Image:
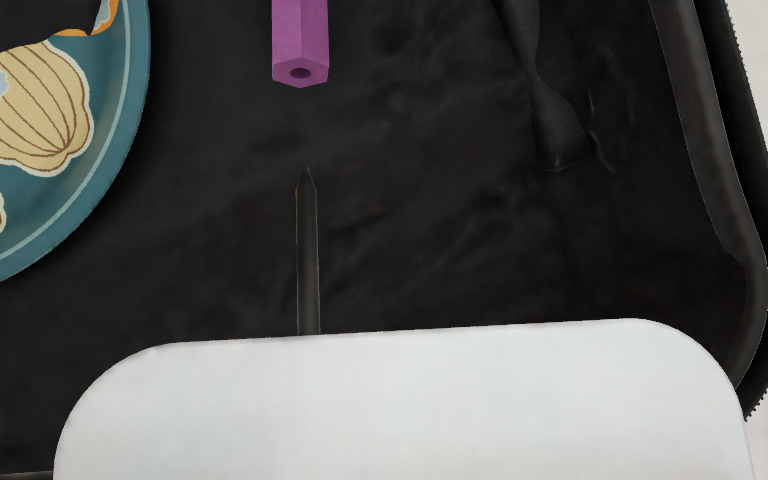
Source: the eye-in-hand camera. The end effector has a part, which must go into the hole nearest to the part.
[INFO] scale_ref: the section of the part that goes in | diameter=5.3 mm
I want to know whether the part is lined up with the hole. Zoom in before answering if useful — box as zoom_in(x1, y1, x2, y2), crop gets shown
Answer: zoom_in(130, 0, 430, 300)
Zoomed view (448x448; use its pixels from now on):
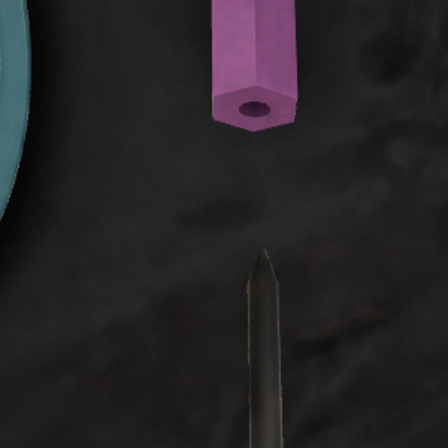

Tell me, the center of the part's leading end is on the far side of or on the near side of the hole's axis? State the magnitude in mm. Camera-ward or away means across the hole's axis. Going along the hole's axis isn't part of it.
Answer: 8 mm to the near side

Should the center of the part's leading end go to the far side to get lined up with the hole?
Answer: yes

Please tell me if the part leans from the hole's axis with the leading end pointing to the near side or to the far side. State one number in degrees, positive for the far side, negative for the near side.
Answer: 11

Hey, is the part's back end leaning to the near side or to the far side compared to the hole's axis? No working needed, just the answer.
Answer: near side

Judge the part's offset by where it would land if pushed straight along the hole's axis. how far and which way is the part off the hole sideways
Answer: 1 mm right

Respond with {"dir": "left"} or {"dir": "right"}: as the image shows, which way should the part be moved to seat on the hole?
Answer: {"dir": "left"}

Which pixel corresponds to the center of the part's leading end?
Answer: (262, 251)

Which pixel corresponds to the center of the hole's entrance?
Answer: (254, 109)

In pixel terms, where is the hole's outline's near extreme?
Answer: (254, 101)

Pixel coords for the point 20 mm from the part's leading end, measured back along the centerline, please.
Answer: (264, 351)

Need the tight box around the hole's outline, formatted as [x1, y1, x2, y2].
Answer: [238, 101, 270, 117]

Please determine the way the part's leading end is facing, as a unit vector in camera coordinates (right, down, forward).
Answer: [-0.07, -0.91, 0.42]

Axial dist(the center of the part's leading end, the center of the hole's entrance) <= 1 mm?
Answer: no

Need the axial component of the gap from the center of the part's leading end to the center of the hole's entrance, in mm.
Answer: 32

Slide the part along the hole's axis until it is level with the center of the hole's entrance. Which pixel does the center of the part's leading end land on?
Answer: (258, 88)
